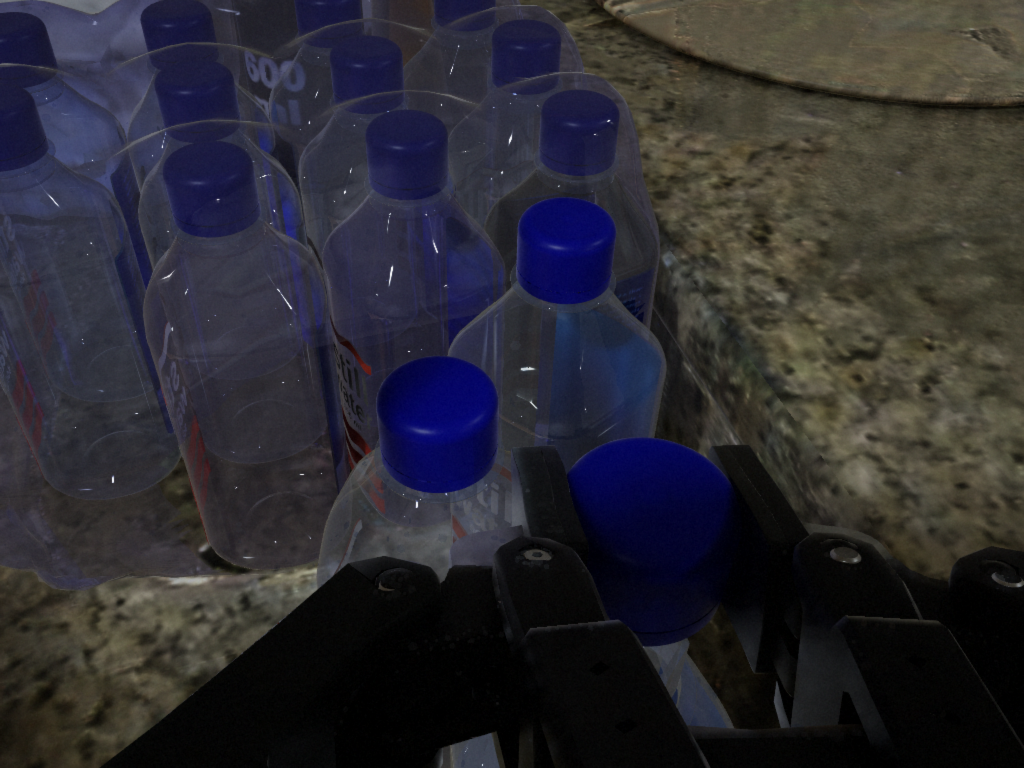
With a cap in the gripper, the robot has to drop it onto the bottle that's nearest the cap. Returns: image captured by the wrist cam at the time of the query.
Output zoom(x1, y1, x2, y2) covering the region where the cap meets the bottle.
zoom(480, 438, 810, 768)
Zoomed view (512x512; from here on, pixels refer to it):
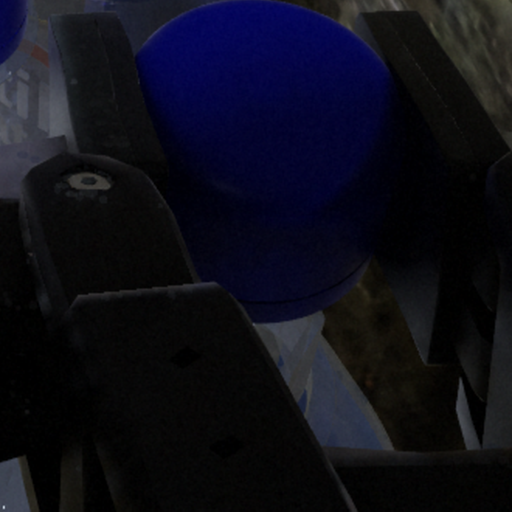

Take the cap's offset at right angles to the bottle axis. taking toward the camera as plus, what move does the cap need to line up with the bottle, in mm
-3 mm
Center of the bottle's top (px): (226, 300)
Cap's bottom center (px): (243, 208)
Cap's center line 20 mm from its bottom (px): (267, 90)
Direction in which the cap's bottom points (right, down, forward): [-0.03, 0.73, 0.68]

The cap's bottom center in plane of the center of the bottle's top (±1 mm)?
No
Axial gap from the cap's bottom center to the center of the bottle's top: 23 mm
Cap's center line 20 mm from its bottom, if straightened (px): (266, 90)
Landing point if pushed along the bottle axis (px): (221, 323)
